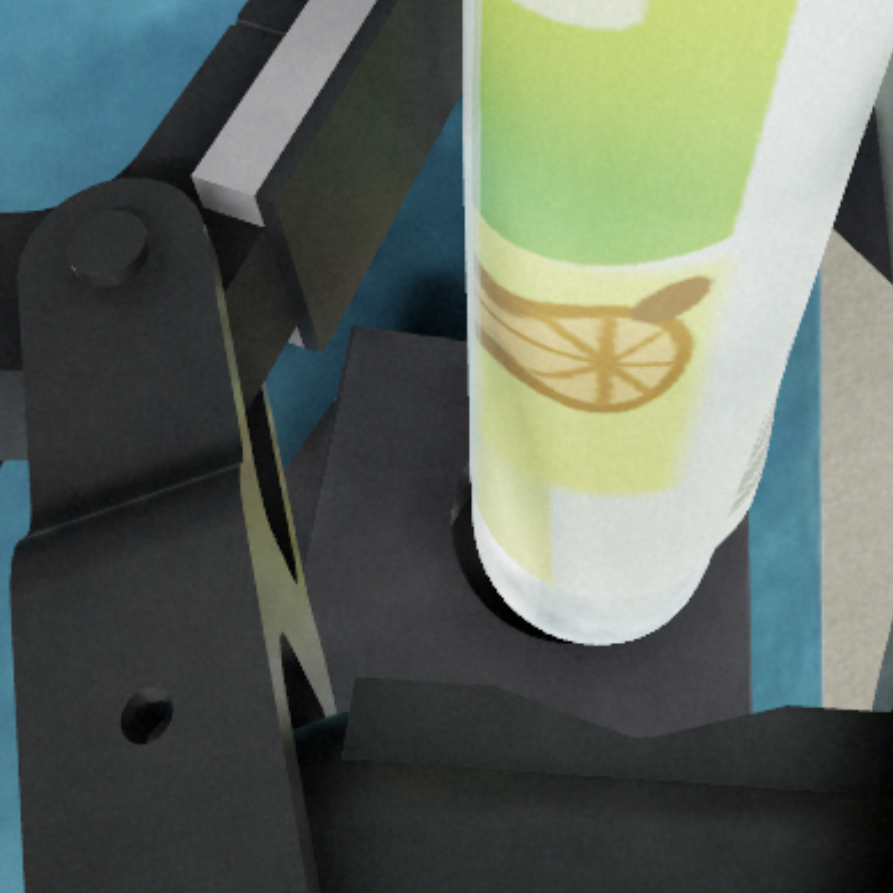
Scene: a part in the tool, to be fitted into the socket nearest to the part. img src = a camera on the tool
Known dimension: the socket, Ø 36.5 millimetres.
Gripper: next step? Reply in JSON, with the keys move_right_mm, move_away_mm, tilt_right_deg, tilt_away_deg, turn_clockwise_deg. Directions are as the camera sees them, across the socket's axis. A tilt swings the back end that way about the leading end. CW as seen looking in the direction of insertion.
{"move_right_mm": -3.9, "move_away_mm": 6.5, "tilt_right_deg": 4, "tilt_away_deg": 3, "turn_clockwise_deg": 0}
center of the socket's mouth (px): (565, 520)
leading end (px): (594, 517)
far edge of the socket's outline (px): (601, 418)
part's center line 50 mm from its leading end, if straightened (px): (653, 347)
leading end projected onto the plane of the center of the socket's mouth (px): (575, 569)
